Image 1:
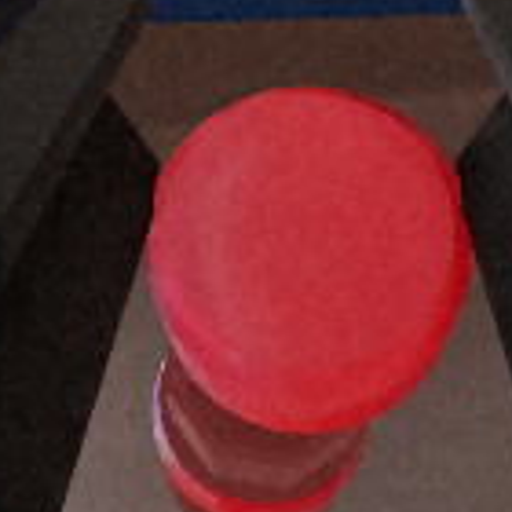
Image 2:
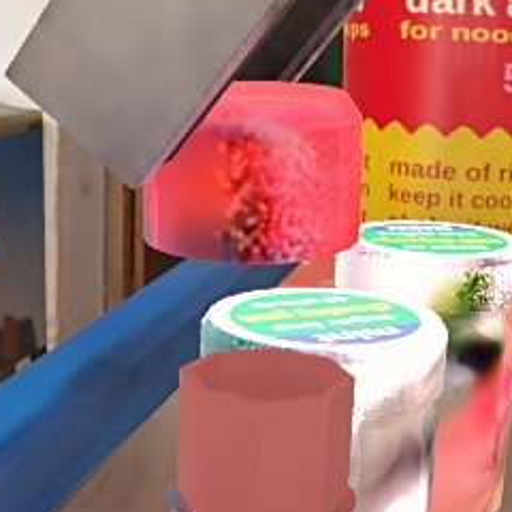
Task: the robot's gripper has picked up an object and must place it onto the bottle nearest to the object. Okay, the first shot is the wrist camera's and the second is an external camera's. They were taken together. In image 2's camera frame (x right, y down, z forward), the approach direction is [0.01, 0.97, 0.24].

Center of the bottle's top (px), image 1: (270, 364)
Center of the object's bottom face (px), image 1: (308, 290)
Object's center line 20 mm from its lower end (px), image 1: (308, 225)
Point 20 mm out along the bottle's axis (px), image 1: (277, 320)
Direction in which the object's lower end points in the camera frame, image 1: [0.01, 0.25, 0.97]
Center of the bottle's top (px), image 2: (267, 373)
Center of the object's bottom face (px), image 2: (251, 236)
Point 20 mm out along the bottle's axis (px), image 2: (271, 226)
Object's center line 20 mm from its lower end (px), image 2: (251, 87)
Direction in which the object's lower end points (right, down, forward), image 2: [0.03, 0.95, 0.30]
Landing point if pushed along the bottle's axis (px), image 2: (248, 363)
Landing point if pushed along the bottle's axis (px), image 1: (298, 333)
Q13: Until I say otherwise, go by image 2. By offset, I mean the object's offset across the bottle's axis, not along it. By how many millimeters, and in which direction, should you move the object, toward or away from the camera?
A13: 4.0 mm toward the camera
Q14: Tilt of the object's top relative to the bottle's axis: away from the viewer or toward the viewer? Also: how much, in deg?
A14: Toward, 4°
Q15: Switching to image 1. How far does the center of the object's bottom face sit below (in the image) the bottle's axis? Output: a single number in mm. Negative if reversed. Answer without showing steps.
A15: -3.7
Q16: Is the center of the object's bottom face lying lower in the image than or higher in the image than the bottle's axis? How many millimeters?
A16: Higher, 3.7 mm
